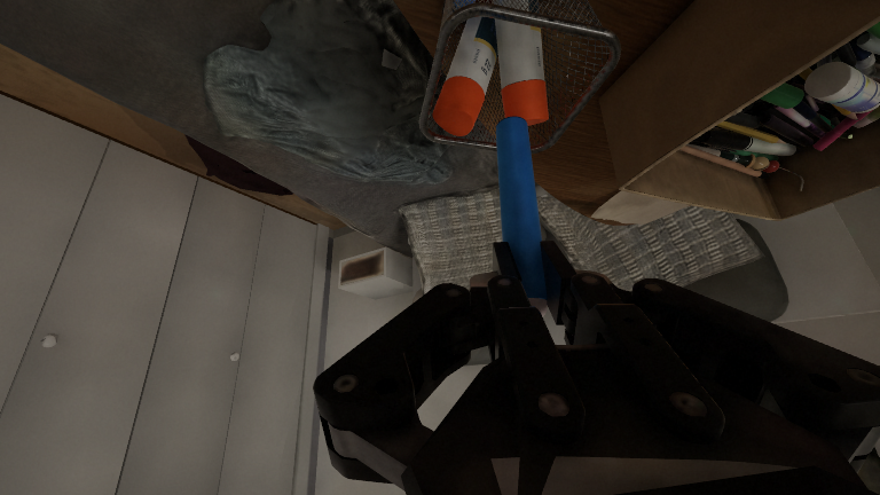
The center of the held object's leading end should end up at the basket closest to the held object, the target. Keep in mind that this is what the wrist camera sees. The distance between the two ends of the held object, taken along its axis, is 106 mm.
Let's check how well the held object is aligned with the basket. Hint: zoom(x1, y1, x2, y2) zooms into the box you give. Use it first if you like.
zoom(380, 0, 700, 320)
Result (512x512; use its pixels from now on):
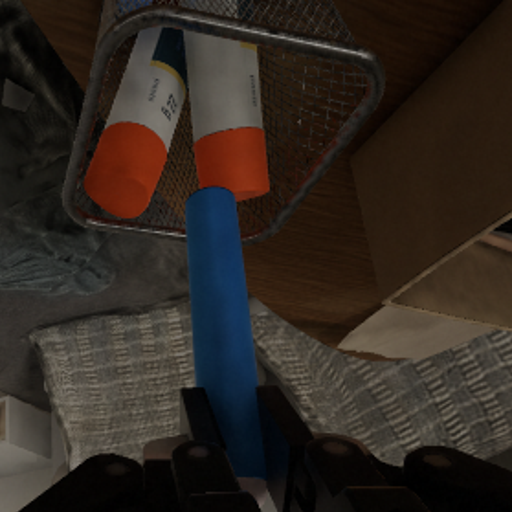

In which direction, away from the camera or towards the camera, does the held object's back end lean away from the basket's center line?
towards

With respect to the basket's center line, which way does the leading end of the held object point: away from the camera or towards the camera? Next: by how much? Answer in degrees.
away, 2 degrees

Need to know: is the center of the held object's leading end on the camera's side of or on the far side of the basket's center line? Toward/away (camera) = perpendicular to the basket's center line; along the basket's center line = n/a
camera's side

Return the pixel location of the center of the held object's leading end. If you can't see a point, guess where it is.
(209, 204)

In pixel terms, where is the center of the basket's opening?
(204, 158)

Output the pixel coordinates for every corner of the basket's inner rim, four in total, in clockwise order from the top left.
(118, 17), (391, 72), (258, 245), (67, 221)

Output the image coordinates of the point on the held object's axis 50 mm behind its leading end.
(221, 333)

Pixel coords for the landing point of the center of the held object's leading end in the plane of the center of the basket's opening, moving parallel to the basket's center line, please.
(203, 140)

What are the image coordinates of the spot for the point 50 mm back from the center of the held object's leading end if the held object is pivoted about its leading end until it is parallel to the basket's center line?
(223, 335)
